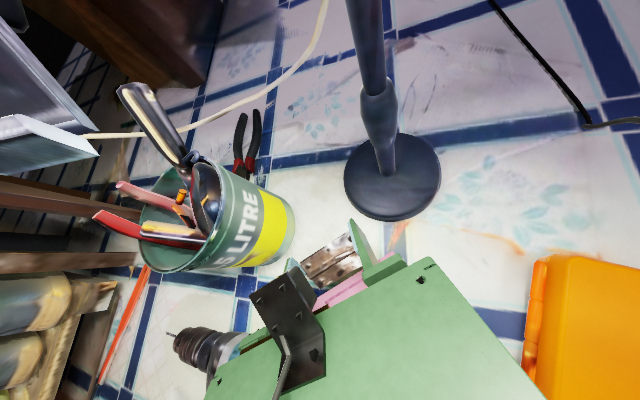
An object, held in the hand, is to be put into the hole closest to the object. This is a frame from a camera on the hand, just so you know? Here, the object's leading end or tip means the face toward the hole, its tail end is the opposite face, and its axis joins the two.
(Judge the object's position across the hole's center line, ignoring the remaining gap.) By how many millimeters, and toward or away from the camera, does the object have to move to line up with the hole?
8 mm toward the camera.
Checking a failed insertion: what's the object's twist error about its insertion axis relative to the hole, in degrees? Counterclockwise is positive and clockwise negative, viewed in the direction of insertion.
-4°
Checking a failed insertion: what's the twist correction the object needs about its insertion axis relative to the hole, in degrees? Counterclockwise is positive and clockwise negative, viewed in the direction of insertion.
4°
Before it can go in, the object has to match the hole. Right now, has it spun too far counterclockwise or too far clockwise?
clockwise
